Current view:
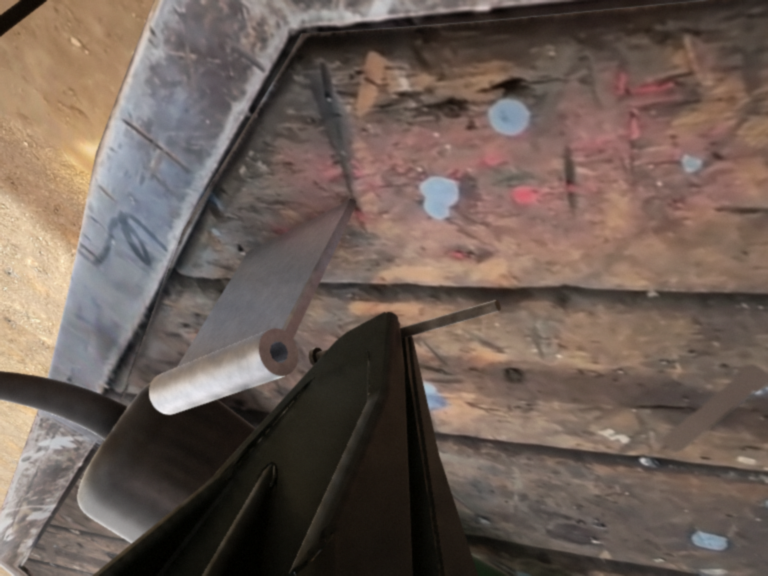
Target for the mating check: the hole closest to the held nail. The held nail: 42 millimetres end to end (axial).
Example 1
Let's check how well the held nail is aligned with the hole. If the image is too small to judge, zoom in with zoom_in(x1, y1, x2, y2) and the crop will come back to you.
zoom_in(200, 260, 490, 550)
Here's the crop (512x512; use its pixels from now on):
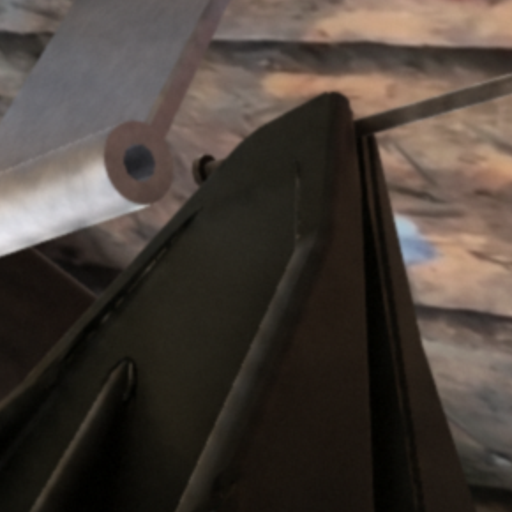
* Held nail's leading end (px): (203, 173)
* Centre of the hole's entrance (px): (139, 162)
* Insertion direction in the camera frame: [-0.68, 0.28, 0.68]
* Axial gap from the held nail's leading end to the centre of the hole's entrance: 16.2 mm
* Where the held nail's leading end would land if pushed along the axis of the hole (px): (118, 202)
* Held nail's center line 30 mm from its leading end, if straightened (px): (392, 107)
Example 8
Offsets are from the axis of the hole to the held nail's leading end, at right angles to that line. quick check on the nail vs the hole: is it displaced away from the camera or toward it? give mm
toward the camera, 5.1 mm
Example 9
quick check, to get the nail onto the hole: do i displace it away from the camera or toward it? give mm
away from the camera, 5.1 mm
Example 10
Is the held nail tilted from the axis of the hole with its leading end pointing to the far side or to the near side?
Near side
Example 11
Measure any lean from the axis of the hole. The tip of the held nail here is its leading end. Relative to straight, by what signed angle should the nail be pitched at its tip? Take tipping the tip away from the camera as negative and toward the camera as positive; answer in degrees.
-10.4°
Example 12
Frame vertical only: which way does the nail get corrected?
Toward the top
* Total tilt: 10.7°
